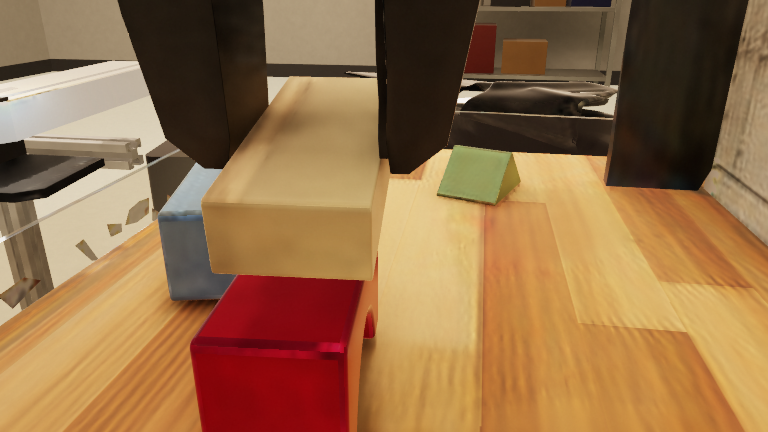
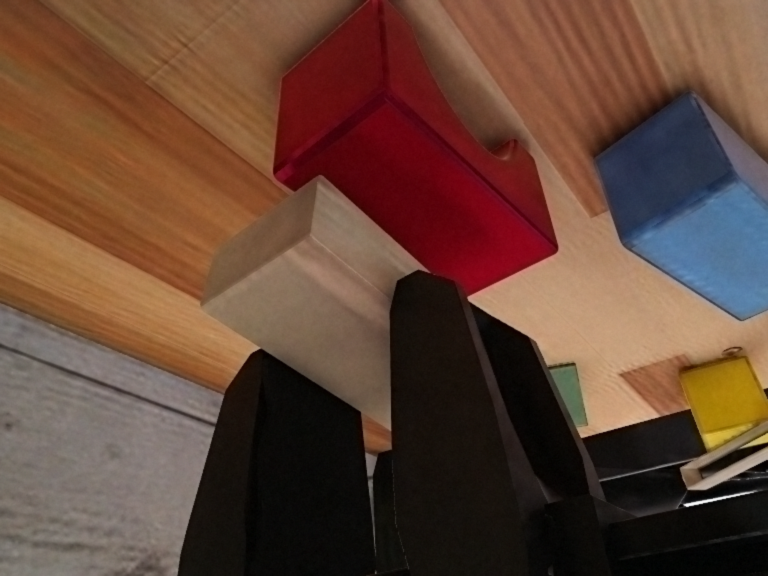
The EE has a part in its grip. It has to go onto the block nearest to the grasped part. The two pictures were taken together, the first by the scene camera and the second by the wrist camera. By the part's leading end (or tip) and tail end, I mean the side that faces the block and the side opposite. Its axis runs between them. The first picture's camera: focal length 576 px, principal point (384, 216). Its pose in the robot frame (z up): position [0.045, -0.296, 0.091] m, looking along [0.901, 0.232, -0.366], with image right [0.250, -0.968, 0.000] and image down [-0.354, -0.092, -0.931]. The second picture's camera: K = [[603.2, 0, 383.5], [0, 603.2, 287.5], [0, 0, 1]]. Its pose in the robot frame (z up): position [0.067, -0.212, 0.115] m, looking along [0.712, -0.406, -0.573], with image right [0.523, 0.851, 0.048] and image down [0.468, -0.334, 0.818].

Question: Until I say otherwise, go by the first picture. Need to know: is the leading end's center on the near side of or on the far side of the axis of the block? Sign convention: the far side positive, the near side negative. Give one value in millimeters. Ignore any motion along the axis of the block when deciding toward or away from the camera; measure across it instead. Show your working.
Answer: The first picture: leading end at (324, 187), block at (301, 269)
The second picture: leading end at (387, 310), block at (429, 220)
Let g be the gap along the axis, d the offset away from the first picture's camera, and s the offset to the right in the first picture
s ≈ 5.6 mm
In the first picture it looks 15.8 mm out along the axis: 0.9 g + 0.45 d - 0.01 s = 15.8
In the second picture it looks -9.6 mm across the axis (right is positive): 0.71 d - 0.7 s = -9.6
Solving: g = 21.6 mm, d = -8.0 mm
Final answer: -8.0

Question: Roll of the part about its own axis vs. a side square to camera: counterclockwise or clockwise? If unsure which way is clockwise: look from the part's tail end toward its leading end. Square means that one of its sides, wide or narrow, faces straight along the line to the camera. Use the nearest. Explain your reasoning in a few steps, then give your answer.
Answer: Across its leading end, its midline runs from (262, 185) to (387, 189)
Square to the camera, that would run from (260, 191) to (387, 183)
So it's rolled about 12° clockwise
Final answer: Clockwise

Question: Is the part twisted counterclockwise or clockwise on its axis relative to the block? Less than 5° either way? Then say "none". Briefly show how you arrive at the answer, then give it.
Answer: Across its leading end, its midline runs from (262, 185) to (387, 189)
Matched to the block, that would run from (262, 185) to (387, 189)
So it's rolled about 0°
Final answer: none

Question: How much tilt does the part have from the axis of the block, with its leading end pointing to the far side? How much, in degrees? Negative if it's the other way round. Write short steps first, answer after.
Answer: Leading end at (324, 187)
10 mm back along its center line: (321, 141)
If it were straight, that would be at (322, 138)
The difference has a component of 2.1 px to the near side
At about 1.27 px/mm, that's 2.1 / 1.27 = 1.7 mm
Its tail end leans asin(1.7 / 10) = 10° that way, so its leading end points to the far side
Final answer: 10

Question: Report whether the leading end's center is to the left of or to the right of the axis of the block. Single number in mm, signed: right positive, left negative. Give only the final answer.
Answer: 5.6

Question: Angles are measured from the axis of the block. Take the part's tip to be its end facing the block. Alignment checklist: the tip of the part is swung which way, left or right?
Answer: right

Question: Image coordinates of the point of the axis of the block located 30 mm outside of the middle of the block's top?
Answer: (294, 138)

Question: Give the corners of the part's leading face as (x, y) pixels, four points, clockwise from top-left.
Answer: (294, 127), (397, 130), (372, 283), (211, 275)

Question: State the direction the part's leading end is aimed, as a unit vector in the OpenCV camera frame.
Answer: [0.01, 0.85, 0.52]

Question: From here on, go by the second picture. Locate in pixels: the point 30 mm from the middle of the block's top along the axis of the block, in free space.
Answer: (445, 348)

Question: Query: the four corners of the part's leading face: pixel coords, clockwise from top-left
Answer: (215, 246), (319, 171), (533, 364), (432, 402)

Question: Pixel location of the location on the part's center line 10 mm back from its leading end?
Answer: (383, 354)

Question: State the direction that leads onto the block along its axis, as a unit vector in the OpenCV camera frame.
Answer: [-0.05, -0.82, 0.57]

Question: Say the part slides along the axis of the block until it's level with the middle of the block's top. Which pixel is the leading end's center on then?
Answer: (382, 221)

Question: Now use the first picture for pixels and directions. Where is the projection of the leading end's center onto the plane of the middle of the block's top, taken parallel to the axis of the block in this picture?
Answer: (328, 284)

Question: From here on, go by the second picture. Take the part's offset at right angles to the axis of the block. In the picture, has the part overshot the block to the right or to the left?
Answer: It has overshot to the left.
